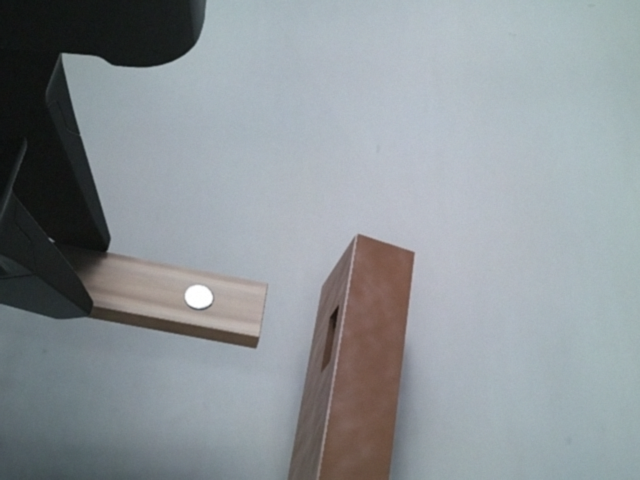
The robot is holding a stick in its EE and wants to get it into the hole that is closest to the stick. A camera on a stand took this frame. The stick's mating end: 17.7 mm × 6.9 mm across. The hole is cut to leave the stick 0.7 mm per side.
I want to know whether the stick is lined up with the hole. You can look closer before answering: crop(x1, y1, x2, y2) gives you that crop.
crop(40, 110, 400, 470)
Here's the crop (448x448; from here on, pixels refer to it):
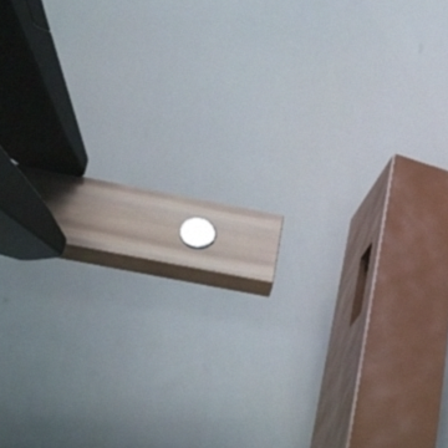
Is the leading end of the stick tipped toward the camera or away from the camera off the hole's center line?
Toward
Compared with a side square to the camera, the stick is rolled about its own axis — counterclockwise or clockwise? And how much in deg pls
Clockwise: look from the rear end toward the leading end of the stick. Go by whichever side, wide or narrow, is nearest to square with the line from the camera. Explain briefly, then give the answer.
Across its leading end, its midline runs from (271, 290) to (282, 222)
Square to the camera, that would run from (269, 295) to (284, 216)
So it's rolled about 30° counterclockwise
=> 30° counterclockwise
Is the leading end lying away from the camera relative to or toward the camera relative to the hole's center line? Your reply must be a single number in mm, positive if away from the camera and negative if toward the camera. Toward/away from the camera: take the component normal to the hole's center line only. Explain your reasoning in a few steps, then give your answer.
Leading end at (276, 255), hole at (360, 284)
Gap along the axis ≈ 20.5 mm
Pushed straight in, it lands at (363, 282)
Its miss has a component of 1.8 px toward the camera
Scale that way ≈ 0.95 px/mm
Offset = 1.8 / 0.95 = 1.9 mm
=> -1.9
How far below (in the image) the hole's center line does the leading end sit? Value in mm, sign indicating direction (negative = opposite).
-0.6
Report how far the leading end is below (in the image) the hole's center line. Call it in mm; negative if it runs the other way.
-0.6
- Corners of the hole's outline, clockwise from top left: (372, 240), (360, 313), (348, 329), (360, 257)
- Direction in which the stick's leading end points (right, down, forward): [0.98, 0.19, 0.09]
